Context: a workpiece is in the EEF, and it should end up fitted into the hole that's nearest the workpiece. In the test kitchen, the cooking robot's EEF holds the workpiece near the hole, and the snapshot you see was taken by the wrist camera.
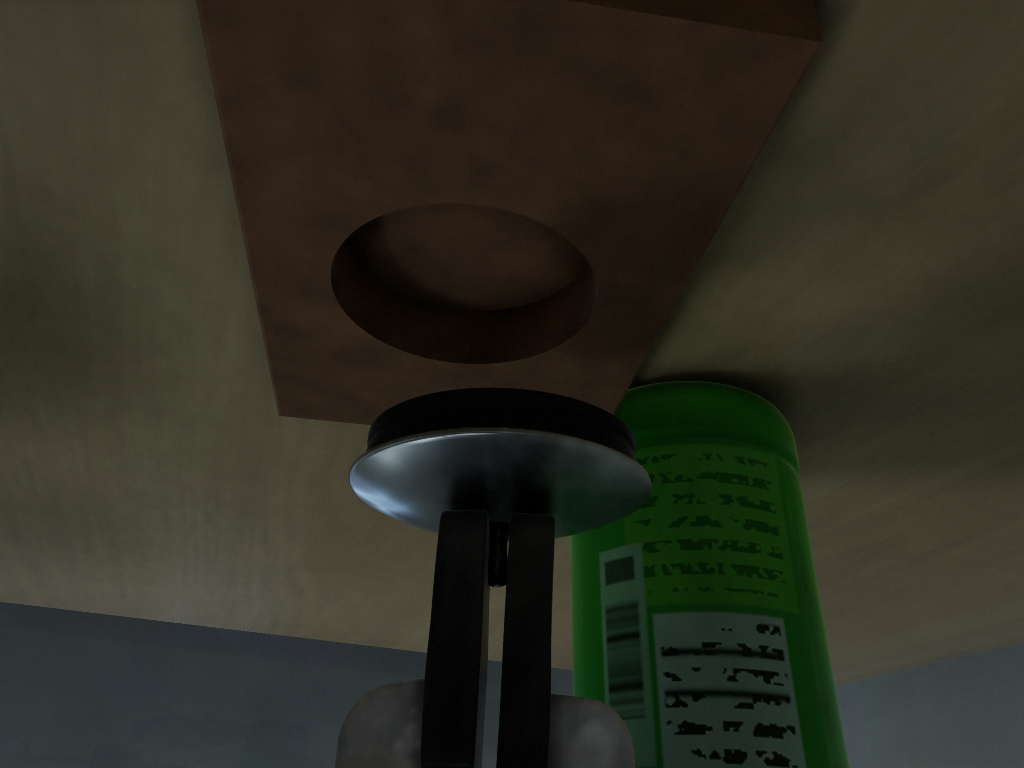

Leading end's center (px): (501, 445)
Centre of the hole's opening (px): (464, 294)
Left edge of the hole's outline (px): (331, 285)
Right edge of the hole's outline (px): (595, 303)
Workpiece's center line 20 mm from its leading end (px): (497, 559)
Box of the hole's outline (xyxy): [330, 203, 597, 364]
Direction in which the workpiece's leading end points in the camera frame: [0.03, -0.89, 0.45]
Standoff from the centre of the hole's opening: 34.1 mm
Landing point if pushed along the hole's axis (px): (509, 287)

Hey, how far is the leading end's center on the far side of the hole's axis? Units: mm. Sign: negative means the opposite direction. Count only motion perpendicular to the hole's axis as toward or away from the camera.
-3.3

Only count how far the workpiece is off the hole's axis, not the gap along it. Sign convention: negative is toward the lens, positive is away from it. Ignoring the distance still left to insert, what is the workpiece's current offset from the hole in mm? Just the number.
-3.3

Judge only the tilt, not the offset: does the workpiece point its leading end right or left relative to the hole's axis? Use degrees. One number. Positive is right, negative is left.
-0.6

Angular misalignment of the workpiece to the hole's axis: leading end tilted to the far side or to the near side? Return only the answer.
Near side
